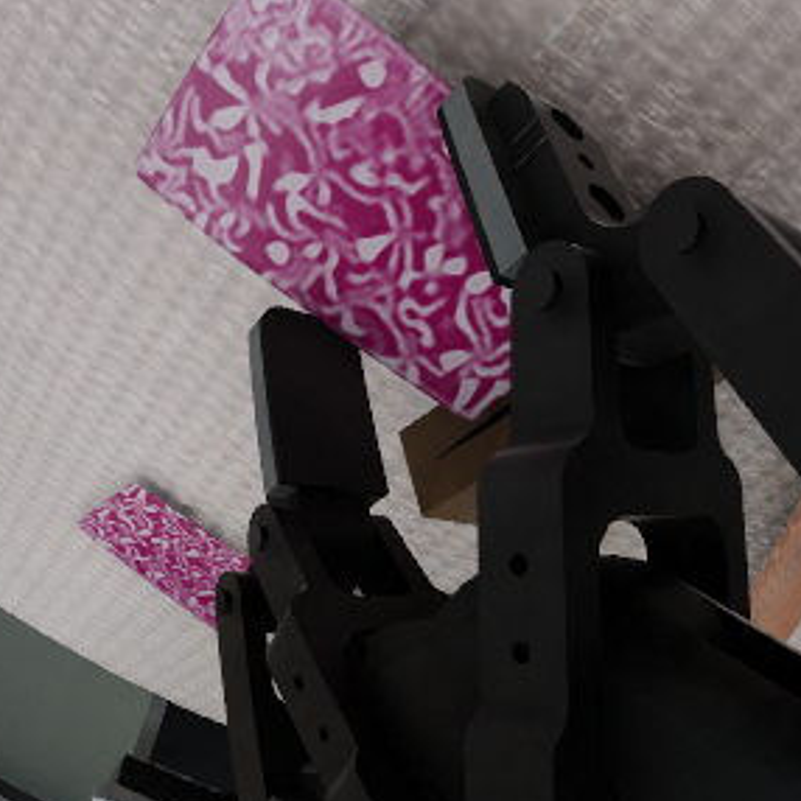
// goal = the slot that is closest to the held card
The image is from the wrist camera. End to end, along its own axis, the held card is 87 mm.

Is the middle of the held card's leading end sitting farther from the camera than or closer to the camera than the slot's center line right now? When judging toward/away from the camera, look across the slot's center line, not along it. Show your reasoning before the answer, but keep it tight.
Leading end at (560, 347), slot at (554, 378)
Gap along the axis ≈ 10.0 mm
Pushed straight in, it lands at (587, 360)
Its miss has a component of 23.2 px closer to the camera
Scale that way ≈ 3.88 px/mm
Offset = 23.2 / 3.88 = 6.0 mm
Answer: closer
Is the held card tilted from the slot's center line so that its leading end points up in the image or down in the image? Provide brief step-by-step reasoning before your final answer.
Leading end at (560, 347)
50 mm back along its center line: (352, 193)
If it were straight, that would be at (375, 256)
The difference has a component of 52.7 px up in the image
At about 6.07 px/mm, that's 52.7 / 6.07 = 8.7 mm
Its rear end leans asin(8.7 / 50) = 10° that way, so its leading end points down in the image
Answer: down
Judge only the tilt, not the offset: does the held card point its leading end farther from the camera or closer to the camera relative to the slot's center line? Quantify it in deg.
closer, 27 degrees
